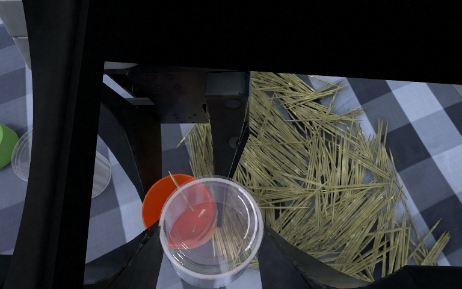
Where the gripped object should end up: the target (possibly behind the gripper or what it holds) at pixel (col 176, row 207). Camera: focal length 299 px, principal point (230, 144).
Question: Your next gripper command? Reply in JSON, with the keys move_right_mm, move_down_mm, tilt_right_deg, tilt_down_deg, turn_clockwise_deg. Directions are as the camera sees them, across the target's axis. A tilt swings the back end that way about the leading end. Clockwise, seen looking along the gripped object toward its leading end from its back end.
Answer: {"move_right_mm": -24.1, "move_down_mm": -20.8, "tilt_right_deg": -9, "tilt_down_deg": 12, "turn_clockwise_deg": 0}
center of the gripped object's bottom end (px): (210, 240)
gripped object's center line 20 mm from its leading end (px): (211, 228)
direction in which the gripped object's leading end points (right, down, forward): [-0.07, 0.57, 0.82]
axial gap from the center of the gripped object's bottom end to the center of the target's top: 13.8 mm
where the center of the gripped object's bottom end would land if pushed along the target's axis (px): (214, 242)
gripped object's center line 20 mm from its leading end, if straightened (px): (204, 237)
